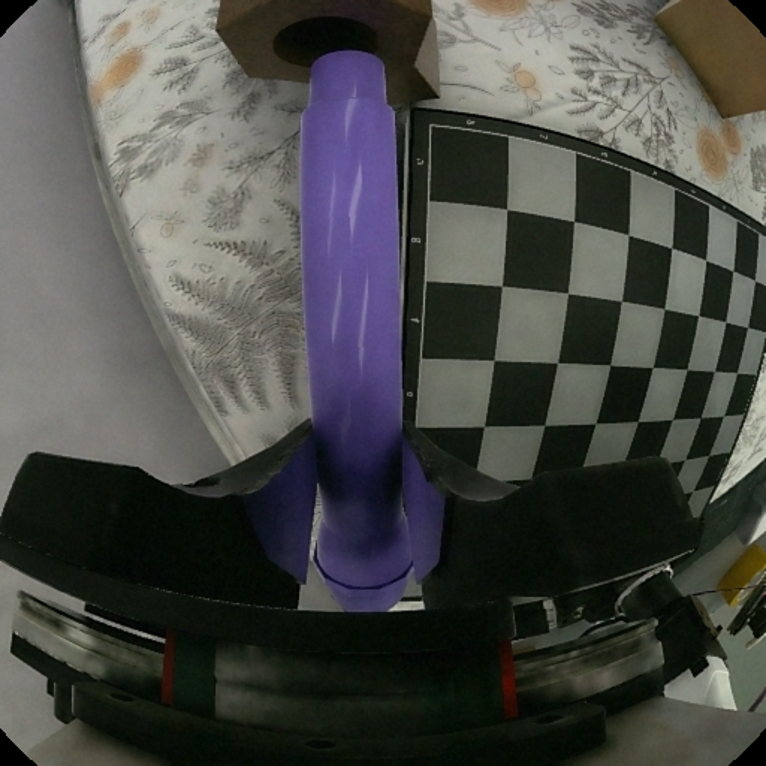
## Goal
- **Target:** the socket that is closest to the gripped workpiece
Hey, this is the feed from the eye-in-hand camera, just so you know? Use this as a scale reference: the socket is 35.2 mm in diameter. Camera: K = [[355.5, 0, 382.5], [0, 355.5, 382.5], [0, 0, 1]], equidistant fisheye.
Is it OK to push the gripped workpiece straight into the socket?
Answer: No. Shift the gripped workpiece 7 mm left and 6 mm towards the camera. Then push it straight in.

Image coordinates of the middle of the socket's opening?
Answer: (325, 45)

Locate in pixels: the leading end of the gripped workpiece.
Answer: (347, 66)

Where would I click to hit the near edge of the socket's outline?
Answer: (324, 16)

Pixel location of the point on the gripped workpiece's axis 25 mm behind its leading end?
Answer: (347, 126)

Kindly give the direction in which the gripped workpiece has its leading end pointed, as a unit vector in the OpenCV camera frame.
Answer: [-0.02, -0.94, -0.35]

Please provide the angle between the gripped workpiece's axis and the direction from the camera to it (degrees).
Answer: 59

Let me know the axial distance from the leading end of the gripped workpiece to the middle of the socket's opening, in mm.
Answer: 6

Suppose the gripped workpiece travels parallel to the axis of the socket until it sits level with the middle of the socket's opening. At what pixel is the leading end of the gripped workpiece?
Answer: (347, 53)
